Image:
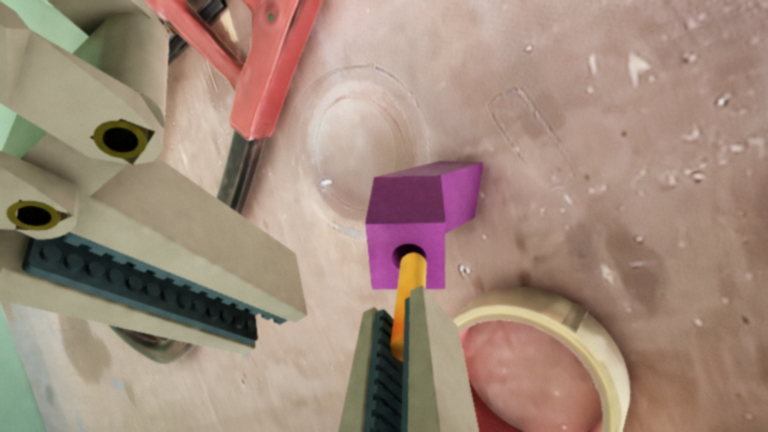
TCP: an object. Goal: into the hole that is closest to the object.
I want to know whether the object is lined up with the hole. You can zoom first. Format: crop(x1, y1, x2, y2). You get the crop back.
crop(360, 210, 460, 310)
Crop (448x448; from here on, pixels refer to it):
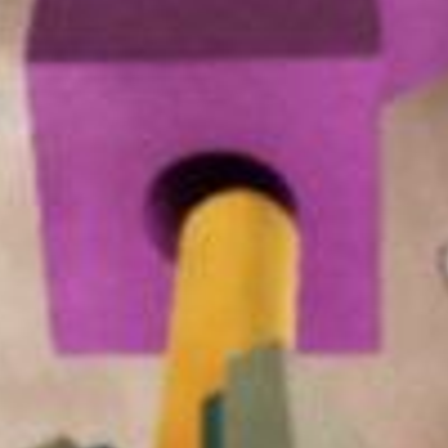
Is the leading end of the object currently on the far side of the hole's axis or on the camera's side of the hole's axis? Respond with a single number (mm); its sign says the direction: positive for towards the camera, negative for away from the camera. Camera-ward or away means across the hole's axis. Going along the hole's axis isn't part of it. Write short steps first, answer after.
Leading end at (241, 222), hole at (219, 215)
Gap along the axis ≈ 4.9 mm
Pushed straight in, it lands at (242, 186)
Its miss has a component of 29.6 px towards the camera
Scale that way ≈ 9.92 px/mm
Offset = 29.6 / 9.92 = 3.0 mm
Answer: 3.0
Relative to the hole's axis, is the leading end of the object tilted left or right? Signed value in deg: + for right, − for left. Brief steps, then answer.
Leading end at (241, 222)
10 mm back along its center line: (235, 298)
If it were straight, that would be at (240, 301)
The difference has a component of 5.1 px left
At about 13.3 px/mm, that's 5.1 / 13.3 = 0.4 mm
Its tail end leans asin(0.4 / 10) = 2° that way, so its leading end points right
Answer: 2
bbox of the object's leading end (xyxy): [192, 180, 291, 262]
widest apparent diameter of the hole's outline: 157 px
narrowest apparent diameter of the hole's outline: 126 px
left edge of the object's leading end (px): (191, 219)
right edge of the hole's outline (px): (298, 217)
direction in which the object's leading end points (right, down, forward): [0.11, -0.49, 0.86]
